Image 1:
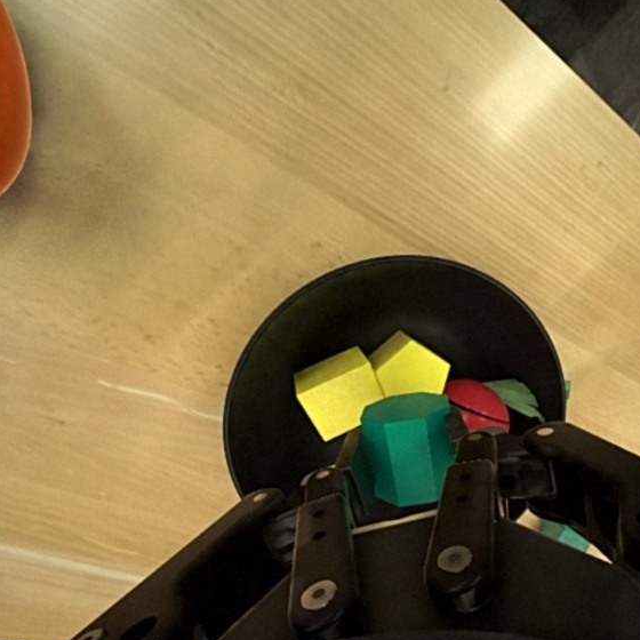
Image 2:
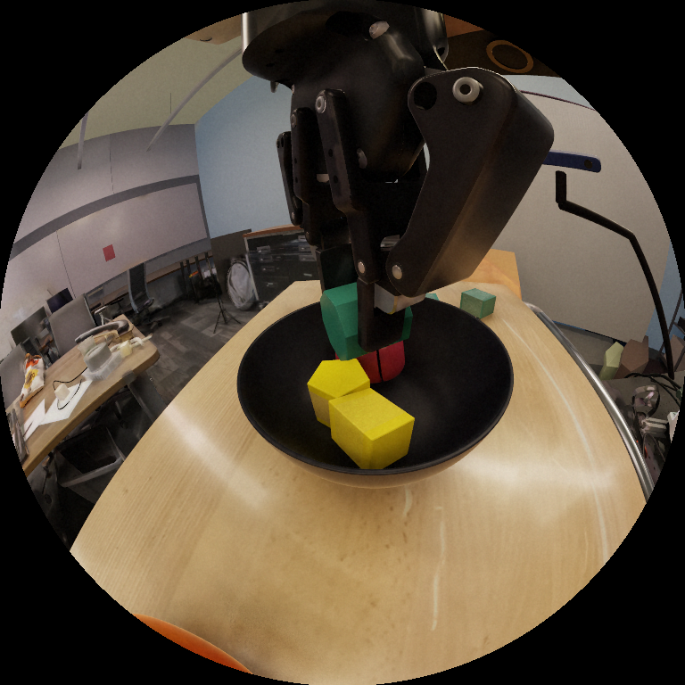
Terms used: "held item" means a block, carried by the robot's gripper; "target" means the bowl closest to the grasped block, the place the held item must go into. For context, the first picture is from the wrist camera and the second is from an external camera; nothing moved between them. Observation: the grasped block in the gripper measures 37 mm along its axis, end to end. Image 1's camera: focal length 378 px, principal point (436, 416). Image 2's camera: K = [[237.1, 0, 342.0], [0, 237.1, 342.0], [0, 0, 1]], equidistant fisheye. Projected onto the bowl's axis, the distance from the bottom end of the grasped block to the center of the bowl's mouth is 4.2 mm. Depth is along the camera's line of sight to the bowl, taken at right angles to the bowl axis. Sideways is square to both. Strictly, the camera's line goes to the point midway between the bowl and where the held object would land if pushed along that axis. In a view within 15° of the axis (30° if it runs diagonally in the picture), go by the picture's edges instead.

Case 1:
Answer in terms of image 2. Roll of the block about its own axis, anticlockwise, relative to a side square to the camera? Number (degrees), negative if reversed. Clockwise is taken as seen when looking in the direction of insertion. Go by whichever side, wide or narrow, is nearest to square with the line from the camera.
27

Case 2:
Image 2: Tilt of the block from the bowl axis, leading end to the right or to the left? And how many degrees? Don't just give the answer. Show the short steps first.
Leading end at (364, 342)
10 mm back along its center line: (364, 329)
If it were straight, that would be at (363, 327)
The difference has a component of 0.8 px to the right
At about 1.75 px/mm, that's 0.8 / 1.75 = 0.5 mm
Its back end leans asin(0.5 / 10) = 3° that way, so its leading end points to the left
So: Left, 3 degrees

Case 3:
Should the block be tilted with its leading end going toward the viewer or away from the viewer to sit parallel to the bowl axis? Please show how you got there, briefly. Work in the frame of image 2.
If it were straight, the block would be seen about 57° from end-on
It's seen about 46° from end-on
Its back end leans 57 - 46 = 11° toward the viewer, so its leading end points away from the viewer
So: Toward

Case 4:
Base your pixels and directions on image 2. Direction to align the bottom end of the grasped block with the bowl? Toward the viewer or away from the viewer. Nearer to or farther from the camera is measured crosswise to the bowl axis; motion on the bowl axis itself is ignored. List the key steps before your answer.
Image 2: leading end at (364, 342), bowl at (374, 344)
Image 1: leading end at (411, 429), bowl at (413, 439)
Let g be the gap along the axis, d the offset away from image 2's camera, and s the offset to the right in image 2
s ≈ -6.1 mm
In image 2 it looks 1.4 mm out along the axis: 0.84 g + 0.55 d + 0.01 s = 1.4
In image 1 it looks 1.3 mm across the axis (right is positive): 0.74 d - 0.67 s = 1.3
Solving: g = 4.2 mm, d = -3.8 mm
So: Away
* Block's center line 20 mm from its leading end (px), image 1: (411, 446)
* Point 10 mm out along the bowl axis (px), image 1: (417, 447)
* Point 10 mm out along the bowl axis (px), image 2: (373, 330)
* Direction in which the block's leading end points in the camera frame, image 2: [0.07, 0.72, 0.69]
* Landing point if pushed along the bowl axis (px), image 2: (364, 348)
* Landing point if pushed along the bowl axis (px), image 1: (409, 426)

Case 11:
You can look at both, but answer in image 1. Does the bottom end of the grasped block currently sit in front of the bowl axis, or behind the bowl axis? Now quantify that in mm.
In front, 7.0 mm

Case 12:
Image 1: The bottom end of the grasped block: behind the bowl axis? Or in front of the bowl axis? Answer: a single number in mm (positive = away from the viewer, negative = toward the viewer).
-7.0
